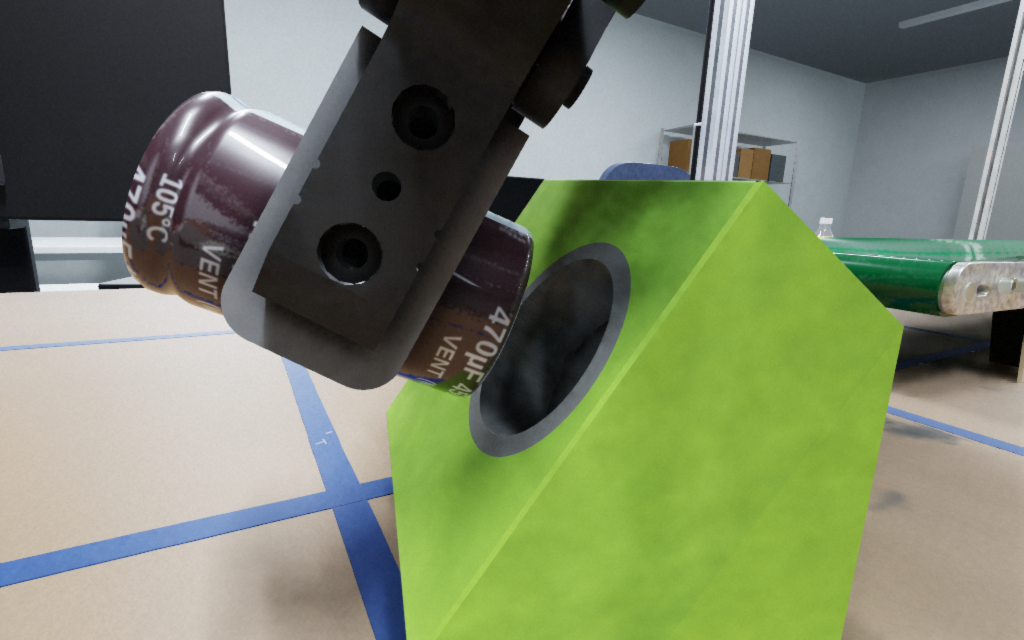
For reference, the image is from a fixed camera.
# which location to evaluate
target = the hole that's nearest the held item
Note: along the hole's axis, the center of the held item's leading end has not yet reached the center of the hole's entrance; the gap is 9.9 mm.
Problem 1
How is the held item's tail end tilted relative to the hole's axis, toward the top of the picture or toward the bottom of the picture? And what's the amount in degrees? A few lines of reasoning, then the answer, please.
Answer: Leading end at (496, 314)
50 mm back along its center line: (188, 191)
If it were straight, that would be at (201, 123)
The difference has a component of 67.5 px toward the bottom of the picture
At about 7.11 px/mm, that's 67.5 / 7.11 = 9.5 mm
Its tail end leans asin(9.5 / 50) = 11° that way, so its leading end points toward the top of the picture
Answer: 11° down
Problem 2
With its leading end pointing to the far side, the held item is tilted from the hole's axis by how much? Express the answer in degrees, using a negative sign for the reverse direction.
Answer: -8
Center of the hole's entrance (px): (539, 342)
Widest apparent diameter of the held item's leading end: 180 px
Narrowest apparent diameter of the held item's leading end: 37 px
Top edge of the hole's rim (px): (593, 259)
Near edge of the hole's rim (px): (584, 372)
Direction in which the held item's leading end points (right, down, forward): [0.90, 0.36, 0.23]
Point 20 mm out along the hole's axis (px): (447, 283)
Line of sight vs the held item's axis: 78°
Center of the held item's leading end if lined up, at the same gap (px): (495, 314)
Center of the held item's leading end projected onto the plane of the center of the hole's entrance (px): (540, 342)
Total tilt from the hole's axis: 14°
